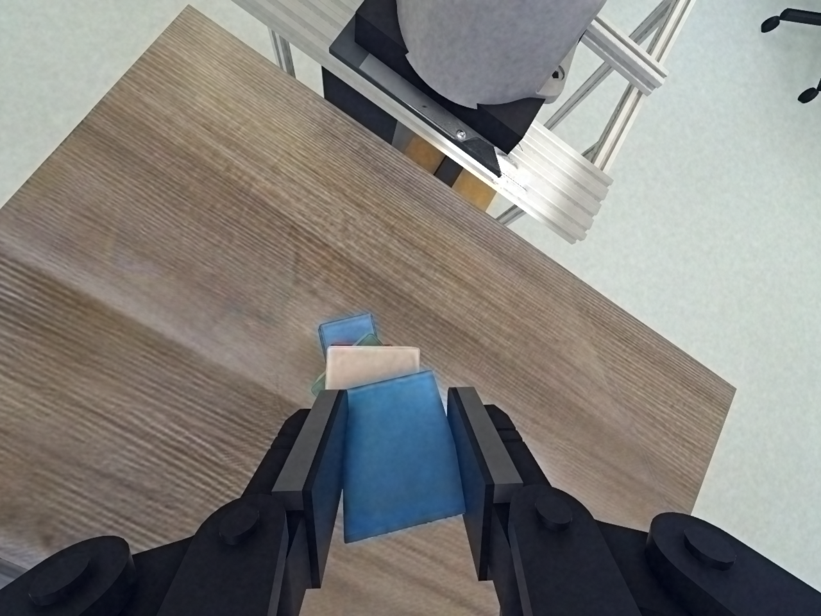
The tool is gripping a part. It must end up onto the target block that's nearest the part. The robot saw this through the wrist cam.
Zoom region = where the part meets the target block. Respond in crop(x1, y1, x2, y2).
crop(270, 320, 550, 600)
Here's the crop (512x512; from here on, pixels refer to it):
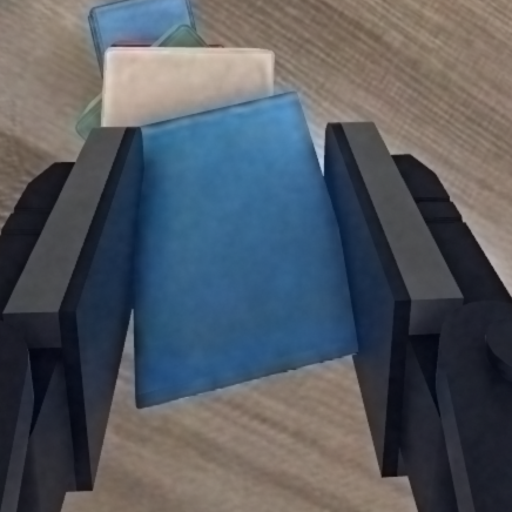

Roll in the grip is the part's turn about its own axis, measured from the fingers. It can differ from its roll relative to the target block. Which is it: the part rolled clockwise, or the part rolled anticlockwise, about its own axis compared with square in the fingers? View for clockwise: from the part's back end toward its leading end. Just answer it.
Anticlockwise

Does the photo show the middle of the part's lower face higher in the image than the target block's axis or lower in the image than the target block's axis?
Lower

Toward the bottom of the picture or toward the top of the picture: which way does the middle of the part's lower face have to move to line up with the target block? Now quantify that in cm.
Up, 0.93 cm

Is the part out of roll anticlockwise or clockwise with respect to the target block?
Anticlockwise

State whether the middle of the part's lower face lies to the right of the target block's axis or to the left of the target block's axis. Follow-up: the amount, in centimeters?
Right, 0.70 cm

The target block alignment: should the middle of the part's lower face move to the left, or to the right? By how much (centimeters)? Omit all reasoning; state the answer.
Left, 0.70 cm

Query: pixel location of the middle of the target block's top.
(189,132)

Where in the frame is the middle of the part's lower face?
(232,190)

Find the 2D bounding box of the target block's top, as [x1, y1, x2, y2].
[96, 48, 275, 221]

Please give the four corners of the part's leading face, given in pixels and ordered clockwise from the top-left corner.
(129,127), (297,89), (334,252), (164,295)

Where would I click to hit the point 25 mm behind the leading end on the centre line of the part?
(232,248)

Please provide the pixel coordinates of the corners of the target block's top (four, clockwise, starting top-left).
(103,48), (275,50), (272,212), (96,221)

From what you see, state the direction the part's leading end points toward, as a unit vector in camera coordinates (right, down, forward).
[-0.05, 0.07, 1.00]

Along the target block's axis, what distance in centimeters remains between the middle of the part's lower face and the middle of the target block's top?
Hard to tell when looking along the axis: roughly 0.10 to 1.20 cm. A side view would help.

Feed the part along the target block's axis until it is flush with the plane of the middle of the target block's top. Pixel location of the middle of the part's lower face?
(228,183)

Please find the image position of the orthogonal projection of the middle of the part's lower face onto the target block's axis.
(191,136)
